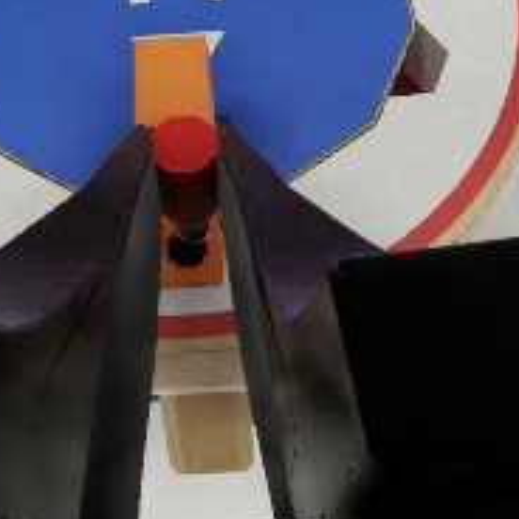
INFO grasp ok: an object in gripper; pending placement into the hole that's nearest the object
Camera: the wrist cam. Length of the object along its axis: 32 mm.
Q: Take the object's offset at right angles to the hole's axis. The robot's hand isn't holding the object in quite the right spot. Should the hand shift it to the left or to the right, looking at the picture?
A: It should shift it to the left.
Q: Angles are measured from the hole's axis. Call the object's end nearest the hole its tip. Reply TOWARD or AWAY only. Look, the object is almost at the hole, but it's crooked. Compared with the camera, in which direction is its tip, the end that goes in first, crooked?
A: TOWARD
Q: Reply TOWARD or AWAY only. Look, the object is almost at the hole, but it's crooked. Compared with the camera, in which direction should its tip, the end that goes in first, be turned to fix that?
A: AWAY
